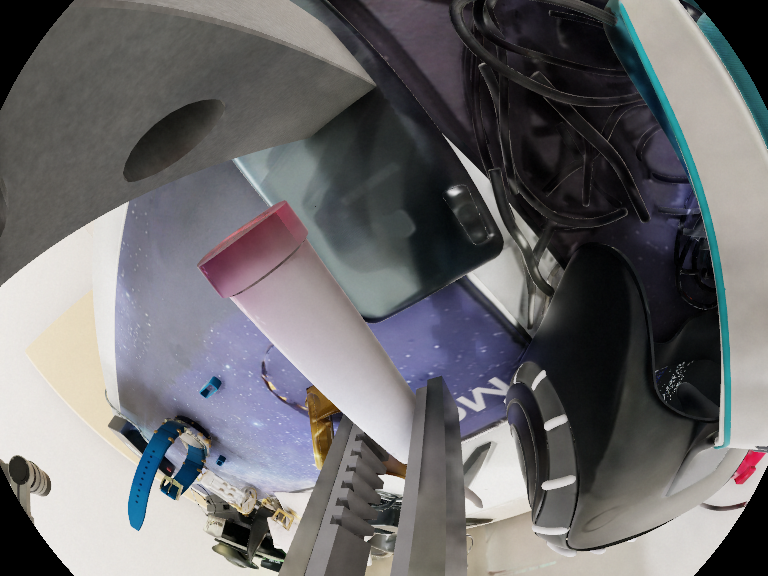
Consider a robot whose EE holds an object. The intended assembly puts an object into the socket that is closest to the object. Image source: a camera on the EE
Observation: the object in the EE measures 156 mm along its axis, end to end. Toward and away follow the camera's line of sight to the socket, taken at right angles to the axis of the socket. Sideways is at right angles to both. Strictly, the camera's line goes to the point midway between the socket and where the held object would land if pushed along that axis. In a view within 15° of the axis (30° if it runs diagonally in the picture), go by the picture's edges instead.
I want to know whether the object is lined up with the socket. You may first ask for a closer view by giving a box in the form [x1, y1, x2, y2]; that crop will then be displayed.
[120, 70, 560, 510]
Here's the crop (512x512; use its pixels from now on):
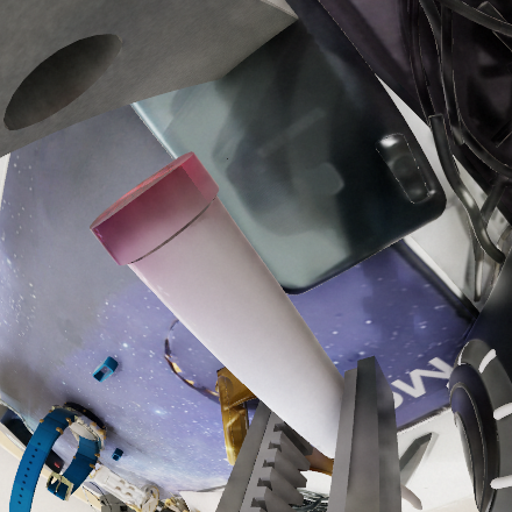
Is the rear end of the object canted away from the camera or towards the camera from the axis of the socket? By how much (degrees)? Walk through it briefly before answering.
Leading end at [139, 184]
50 mm back along its center line: [313, 402]
If it were straight, that would be at [344, 405]
The difference has a component of 21.9 px away from the camera
At about 3.52 px/mm, that's 21.9 / 3.52 = 6.2 mm
Its rear end leans asin(6.2 / 50) = 7° that way, so its leading end points towards the camera
Answer: 7° away
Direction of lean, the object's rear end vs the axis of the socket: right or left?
Left
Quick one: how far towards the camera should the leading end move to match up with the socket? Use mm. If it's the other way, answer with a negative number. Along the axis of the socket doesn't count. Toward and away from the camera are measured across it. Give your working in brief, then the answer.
Leading end at [139, 184], socket at [63, 81]
Gap along the axis ≈ 17.3 mm
Pushed straight in, it lands at [66, 89]
Its miss has a component of 8.3 px away from the camera
Scale that way ≈ 3.07 px/mm
Offset = 8.3 / 3.07 = 2.7 mm
Answer: 2.7
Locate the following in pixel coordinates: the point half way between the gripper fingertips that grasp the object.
[329, 393]
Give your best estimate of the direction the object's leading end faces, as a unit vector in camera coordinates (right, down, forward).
[-0.46, -0.76, -0.46]
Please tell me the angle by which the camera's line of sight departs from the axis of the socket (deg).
63
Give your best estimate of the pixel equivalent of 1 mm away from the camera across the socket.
3.2
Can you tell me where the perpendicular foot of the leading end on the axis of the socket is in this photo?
[139, 181]
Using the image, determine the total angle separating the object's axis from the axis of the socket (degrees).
8
